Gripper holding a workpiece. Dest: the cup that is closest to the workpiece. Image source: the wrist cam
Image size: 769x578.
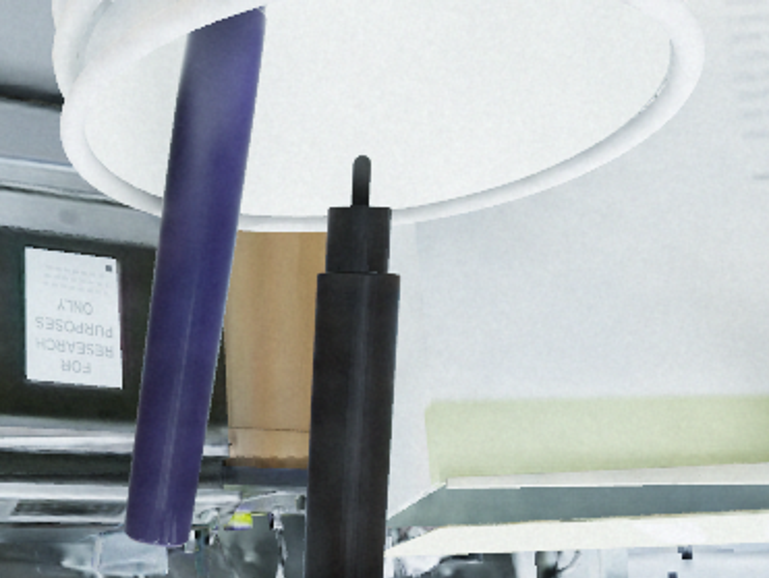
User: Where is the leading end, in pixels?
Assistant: (362, 154)
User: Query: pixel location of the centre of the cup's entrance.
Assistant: (368, 131)
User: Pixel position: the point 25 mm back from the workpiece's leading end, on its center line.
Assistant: (353, 344)
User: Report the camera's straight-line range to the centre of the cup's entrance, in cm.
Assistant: 15.8 cm
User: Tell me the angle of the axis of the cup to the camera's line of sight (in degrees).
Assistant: 67
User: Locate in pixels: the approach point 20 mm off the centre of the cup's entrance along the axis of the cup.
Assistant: (378, 282)
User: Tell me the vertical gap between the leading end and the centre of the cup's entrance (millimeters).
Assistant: 1.5
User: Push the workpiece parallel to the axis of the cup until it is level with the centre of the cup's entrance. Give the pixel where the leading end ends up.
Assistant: (361, 143)
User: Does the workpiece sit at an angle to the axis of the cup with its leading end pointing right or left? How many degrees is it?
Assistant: 7° right
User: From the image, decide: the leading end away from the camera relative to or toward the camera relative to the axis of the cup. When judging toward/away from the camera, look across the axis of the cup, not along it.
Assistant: away
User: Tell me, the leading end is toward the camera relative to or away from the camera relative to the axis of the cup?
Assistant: away
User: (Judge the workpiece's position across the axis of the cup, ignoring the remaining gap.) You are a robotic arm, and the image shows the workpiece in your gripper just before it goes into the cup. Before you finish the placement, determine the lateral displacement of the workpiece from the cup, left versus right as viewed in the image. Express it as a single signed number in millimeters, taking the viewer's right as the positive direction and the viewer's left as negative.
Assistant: -0.9 mm
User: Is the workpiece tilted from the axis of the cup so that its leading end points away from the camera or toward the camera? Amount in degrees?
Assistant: 14° toward
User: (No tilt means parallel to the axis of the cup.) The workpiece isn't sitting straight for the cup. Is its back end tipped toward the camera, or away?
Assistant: Away
